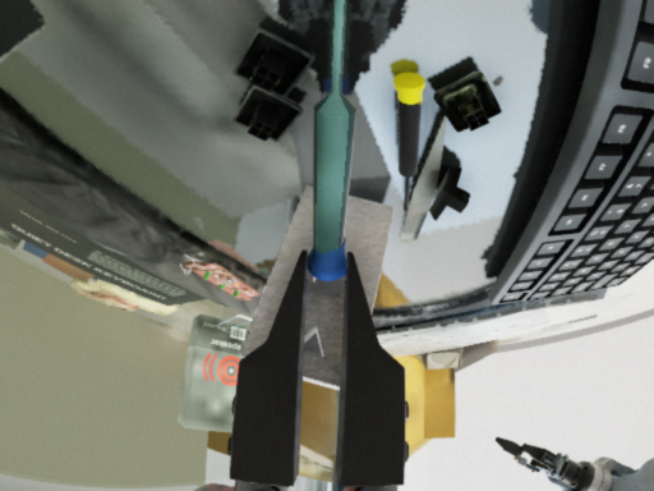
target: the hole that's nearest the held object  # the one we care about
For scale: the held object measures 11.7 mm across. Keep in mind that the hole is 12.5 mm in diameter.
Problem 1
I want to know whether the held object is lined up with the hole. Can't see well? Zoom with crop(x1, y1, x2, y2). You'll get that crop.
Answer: crop(270, 90, 520, 340)
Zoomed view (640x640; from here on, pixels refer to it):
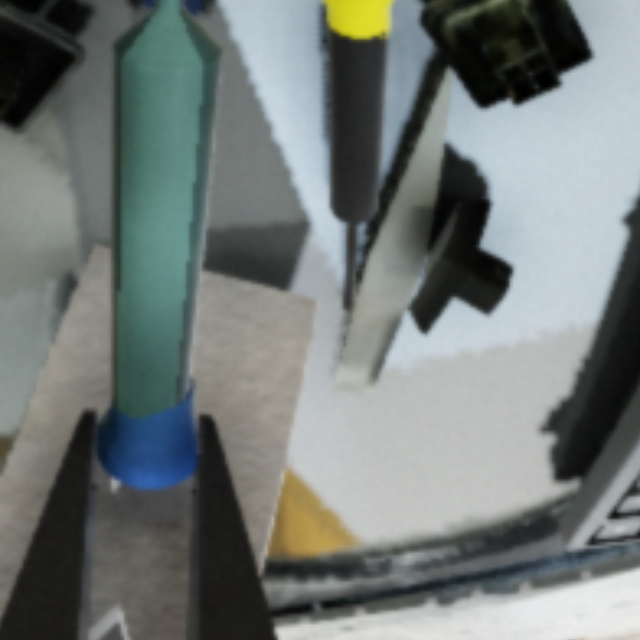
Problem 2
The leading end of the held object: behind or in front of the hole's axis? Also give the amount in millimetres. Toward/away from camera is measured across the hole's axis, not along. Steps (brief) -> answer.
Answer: Leading end at (148,451), hole at (157,478)
Gap along the axis ≈ 18.4 mm
Pushed straight in, it lands at (143,508)
Its miss has a component of 31.3 px toward the viewer
Scale that way ≈ 6.94 px/mm
Offset = 31.3 / 6.94 = 4.5 mm
Final answer: In front, 4.5 mm
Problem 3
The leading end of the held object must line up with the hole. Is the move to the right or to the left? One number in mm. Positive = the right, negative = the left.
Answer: 1.3
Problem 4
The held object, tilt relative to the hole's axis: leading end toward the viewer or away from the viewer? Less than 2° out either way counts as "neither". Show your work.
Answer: Leading end at (148,451)
30 mm back along its center line: (161,229)
If it were straight, that would be at (161,292)
The difference has a component of 69.7 px away from the viewer
At about 9.68 px/mm, that's 69.7 / 9.68 = 7.2 mm
Its back end leans asin(7.2 / 30) = 14° that way, so its leading end points toward the viewer
Final answer: Toward
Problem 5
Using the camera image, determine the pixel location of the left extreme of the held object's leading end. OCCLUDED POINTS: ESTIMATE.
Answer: (96,447)
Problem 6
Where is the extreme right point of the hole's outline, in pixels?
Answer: (203,483)
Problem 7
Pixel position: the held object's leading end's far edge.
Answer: (153,412)
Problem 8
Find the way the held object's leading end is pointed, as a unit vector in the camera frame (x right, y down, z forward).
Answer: [-0.03, 0.67, 0.74]
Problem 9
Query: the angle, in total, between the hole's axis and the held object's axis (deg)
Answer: 14°
